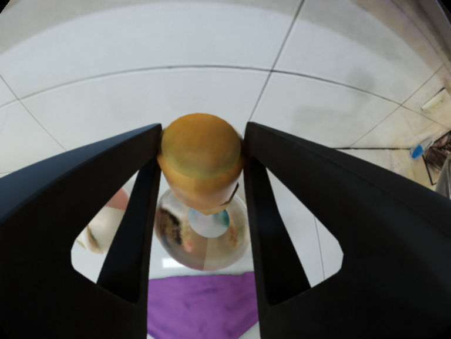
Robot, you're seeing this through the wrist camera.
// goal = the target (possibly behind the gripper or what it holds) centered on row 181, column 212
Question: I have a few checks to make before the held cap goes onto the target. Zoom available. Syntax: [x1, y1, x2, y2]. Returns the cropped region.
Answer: [110, 90, 250, 230]
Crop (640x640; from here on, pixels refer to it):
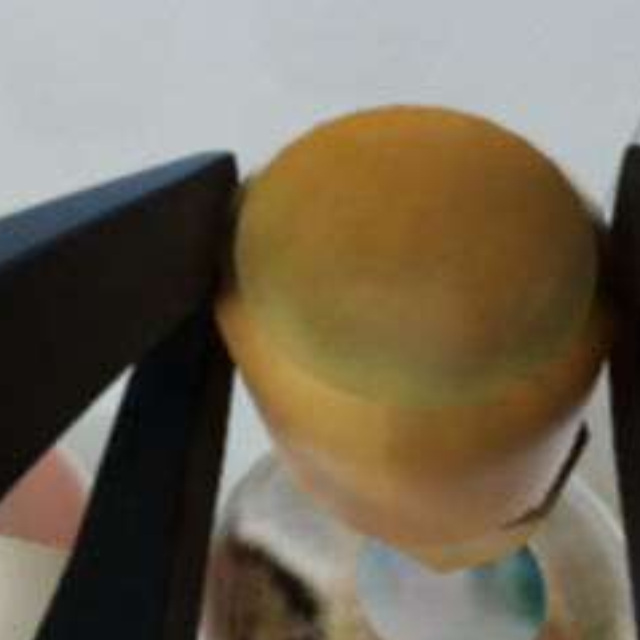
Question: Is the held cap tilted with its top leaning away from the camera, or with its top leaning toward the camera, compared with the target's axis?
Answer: Away
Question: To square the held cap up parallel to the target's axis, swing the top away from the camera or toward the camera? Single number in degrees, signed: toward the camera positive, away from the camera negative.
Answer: +4
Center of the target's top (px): [469, 420]
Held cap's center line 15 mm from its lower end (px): [427, 325]
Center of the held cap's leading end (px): [420, 393]
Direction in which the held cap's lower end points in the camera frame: [-0.15, 0.44, 0.88]
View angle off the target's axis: 19°
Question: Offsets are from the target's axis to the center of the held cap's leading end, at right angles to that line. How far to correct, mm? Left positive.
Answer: -5.9 mm
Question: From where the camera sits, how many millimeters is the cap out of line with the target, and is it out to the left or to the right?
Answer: 5.9 mm, to the left
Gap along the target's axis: 7.6 mm
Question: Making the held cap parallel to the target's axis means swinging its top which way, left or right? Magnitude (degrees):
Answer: 1° right
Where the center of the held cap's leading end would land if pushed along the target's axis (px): [417, 415]
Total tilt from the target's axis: 4°
